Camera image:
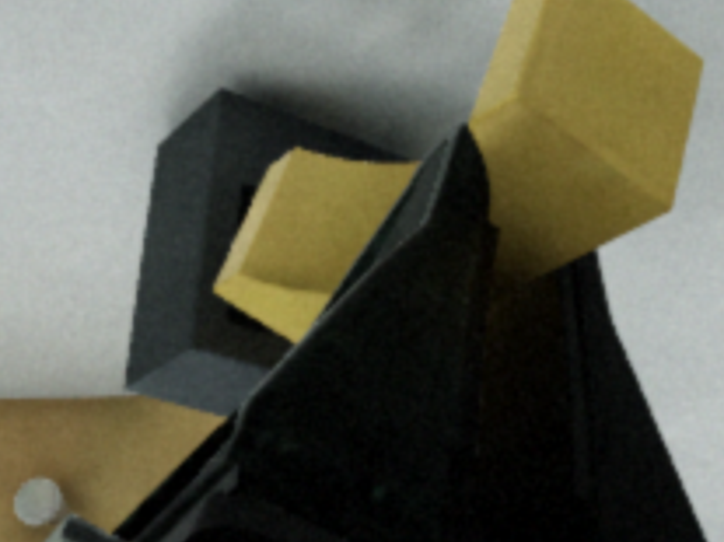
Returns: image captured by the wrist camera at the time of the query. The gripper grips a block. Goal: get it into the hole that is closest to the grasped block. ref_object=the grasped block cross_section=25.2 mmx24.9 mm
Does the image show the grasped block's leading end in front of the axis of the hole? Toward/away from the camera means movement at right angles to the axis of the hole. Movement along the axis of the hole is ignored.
Yes
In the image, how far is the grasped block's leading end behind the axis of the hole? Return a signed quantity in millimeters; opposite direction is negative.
-12.3
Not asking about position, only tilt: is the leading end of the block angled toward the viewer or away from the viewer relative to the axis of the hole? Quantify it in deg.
2° away
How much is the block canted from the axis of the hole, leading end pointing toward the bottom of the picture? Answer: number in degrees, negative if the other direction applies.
-1
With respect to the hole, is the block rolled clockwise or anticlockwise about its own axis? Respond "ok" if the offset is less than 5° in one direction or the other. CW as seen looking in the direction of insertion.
Clockwise
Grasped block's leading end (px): (303, 269)
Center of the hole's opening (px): (300, 271)
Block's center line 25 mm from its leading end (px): (389, 217)
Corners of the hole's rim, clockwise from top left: (242, 182), (367, 225), (360, 360), (227, 321)
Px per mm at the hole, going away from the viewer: 4.6
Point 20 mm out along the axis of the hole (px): (362, 231)
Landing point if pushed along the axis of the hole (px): (251, 302)
